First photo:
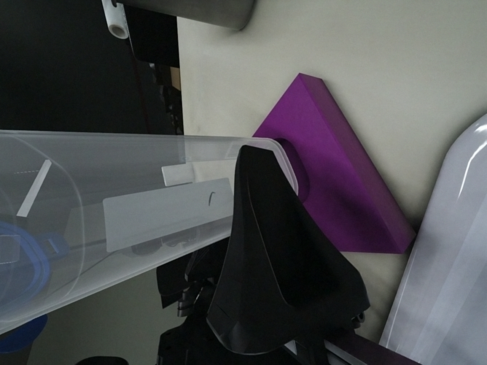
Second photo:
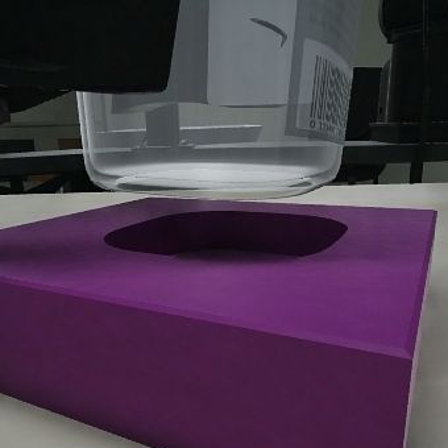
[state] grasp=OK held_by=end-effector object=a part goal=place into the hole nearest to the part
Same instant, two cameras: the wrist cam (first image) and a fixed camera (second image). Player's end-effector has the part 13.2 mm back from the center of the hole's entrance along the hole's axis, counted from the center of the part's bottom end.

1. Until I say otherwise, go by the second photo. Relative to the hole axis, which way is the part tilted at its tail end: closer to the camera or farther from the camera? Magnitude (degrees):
0.7° closer

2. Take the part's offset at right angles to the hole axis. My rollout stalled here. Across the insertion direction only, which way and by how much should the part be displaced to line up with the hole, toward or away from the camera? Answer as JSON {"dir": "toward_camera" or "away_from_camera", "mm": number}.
{"dir": "away_from_camera", "mm": 2.9}

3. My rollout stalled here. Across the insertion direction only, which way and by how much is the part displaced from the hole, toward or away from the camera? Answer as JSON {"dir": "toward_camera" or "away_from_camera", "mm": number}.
{"dir": "toward_camera", "mm": 2.9}

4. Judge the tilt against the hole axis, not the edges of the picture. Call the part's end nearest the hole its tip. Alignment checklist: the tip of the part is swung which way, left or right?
left
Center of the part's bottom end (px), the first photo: (268, 179)
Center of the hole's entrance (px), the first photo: (276, 176)
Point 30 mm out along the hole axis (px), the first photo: (249, 182)
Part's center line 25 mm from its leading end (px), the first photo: (243, 183)
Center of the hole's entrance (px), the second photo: (228, 229)
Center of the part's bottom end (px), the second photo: (216, 184)
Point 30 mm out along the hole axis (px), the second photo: (226, 119)
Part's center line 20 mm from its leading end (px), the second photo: (217, 106)
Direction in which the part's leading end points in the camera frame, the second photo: [-0.01, 0.96, 0.29]
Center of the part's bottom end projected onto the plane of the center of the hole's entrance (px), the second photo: (217, 231)
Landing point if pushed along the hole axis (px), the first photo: (279, 176)

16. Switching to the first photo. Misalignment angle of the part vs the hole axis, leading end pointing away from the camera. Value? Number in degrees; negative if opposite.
-0.6
